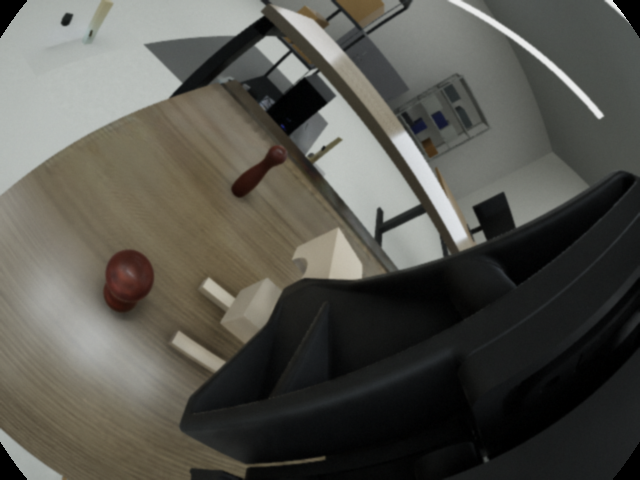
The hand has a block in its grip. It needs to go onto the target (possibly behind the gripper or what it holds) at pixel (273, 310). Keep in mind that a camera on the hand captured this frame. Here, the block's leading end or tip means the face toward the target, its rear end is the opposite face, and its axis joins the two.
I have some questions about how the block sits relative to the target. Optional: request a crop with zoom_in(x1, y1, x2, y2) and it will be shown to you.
zoom_in(210, 220, 380, 390)
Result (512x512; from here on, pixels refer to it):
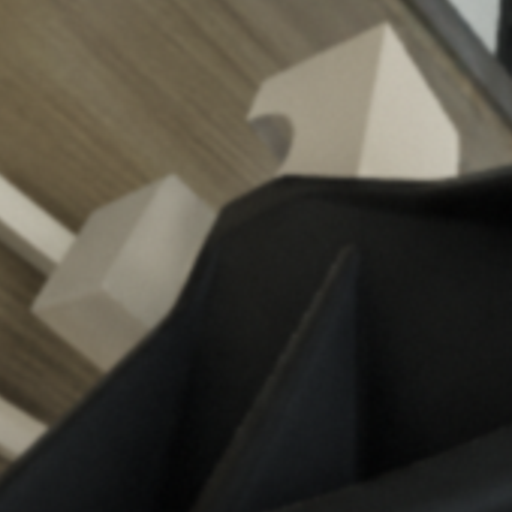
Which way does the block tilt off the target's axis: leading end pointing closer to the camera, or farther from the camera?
closer
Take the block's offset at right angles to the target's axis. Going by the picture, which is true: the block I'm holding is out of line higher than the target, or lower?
higher
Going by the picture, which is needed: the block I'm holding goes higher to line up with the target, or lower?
lower
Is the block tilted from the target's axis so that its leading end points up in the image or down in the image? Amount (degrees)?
down, 1°
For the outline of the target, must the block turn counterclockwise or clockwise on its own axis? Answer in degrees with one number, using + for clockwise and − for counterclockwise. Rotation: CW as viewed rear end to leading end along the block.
-1
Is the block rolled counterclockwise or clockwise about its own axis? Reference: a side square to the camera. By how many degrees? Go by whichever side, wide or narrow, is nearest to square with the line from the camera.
counterclockwise, 34°
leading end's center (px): [270, 235]
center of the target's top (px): [190, 271]
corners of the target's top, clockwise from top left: [172, 168], [265, 258], [211, 377], [101, 285]
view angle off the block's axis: 59°
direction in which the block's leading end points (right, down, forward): [-0.84, 0.40, 0.37]
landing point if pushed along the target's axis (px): [196, 261]
